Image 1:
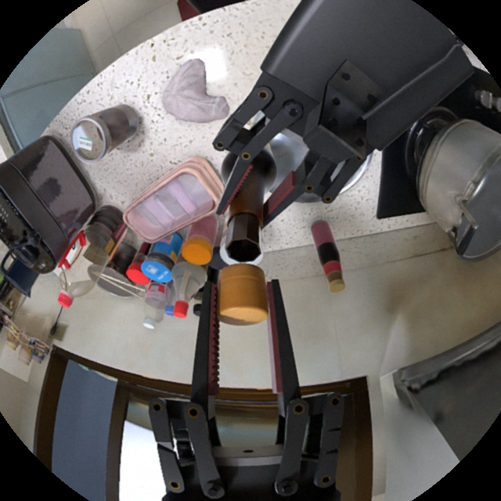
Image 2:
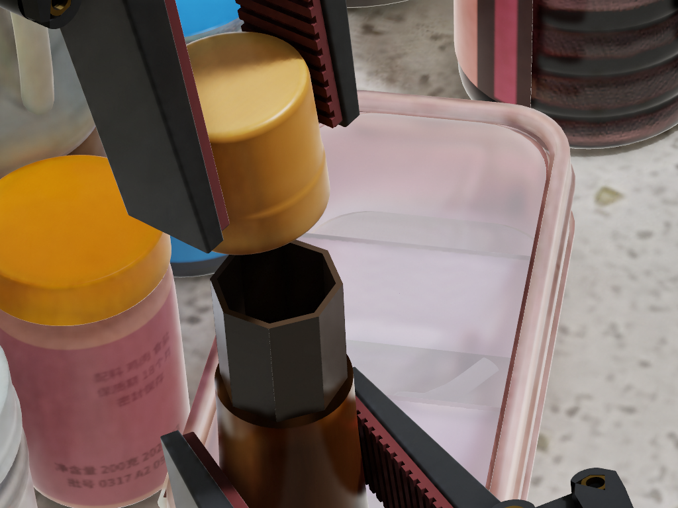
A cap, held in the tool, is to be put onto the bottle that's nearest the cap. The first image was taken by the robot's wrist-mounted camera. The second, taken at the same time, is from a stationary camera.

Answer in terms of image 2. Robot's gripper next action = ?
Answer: Tilt the cap's back end 6 degrees right, pivoting on its leading end. Shift the cap 4 mm right and 3 mm towards the camera. Then push it straight on.
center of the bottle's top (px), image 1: (243, 251)
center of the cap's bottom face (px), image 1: (241, 276)
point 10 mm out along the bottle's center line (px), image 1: (242, 261)
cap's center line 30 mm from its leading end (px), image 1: (242, 315)
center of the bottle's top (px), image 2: (275, 280)
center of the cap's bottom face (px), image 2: (252, 200)
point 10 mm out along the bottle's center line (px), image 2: (273, 246)
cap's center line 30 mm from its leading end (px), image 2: (226, 90)
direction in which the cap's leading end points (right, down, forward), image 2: [0.14, 0.71, 0.68]
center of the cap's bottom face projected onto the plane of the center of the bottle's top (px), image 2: (258, 270)
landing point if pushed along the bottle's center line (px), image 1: (243, 255)

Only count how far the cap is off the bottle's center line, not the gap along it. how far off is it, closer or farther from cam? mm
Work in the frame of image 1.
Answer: farther, 5 mm

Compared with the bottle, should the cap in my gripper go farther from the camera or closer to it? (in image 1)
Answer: It should go closer to the camera.
